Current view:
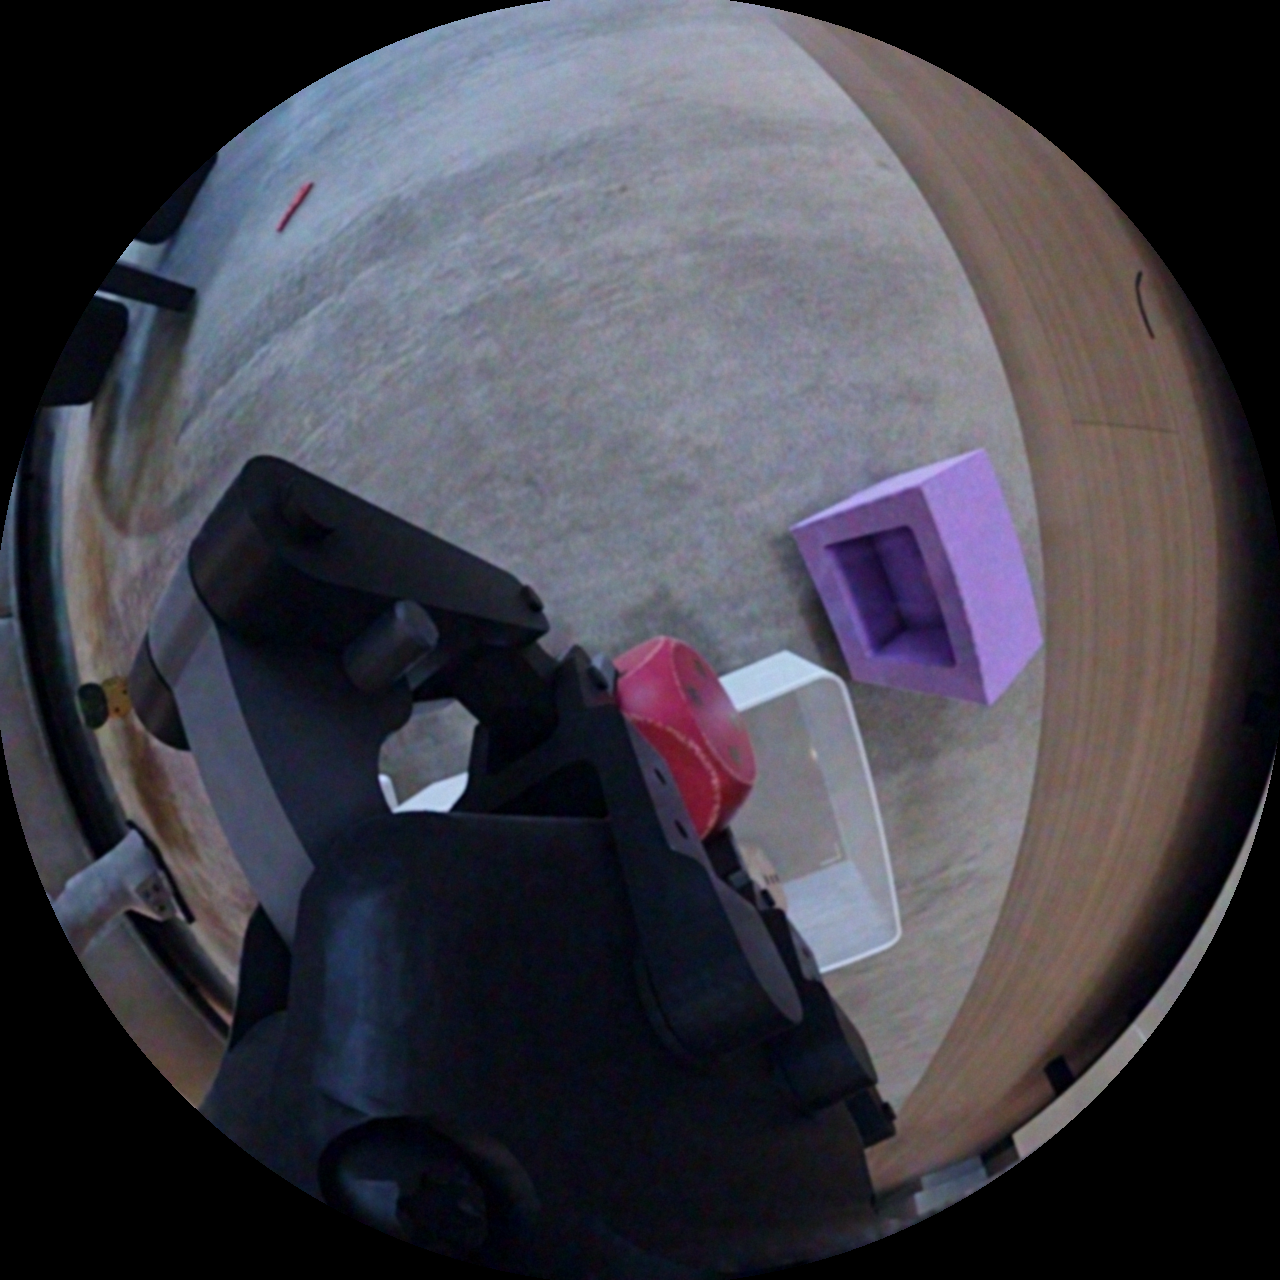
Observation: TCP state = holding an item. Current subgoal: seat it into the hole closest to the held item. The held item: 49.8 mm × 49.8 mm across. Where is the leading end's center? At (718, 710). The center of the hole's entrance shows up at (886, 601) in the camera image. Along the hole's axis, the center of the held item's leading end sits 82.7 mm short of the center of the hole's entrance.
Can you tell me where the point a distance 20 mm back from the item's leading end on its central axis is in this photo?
(660, 741)
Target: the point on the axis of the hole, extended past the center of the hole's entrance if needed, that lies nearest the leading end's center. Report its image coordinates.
(708, 717)
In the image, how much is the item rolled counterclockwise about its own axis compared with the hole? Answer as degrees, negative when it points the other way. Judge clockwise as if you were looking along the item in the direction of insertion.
0
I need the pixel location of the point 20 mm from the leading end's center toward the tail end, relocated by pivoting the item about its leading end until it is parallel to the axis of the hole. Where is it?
(656, 746)
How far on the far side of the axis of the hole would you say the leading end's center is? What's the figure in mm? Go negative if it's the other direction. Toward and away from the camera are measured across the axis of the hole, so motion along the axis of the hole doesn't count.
-16.6
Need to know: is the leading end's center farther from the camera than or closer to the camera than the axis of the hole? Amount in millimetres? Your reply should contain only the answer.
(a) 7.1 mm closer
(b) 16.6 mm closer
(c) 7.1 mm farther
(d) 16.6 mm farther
b
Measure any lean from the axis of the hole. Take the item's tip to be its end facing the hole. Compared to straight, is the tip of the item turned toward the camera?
Yes
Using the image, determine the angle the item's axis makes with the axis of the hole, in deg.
28°
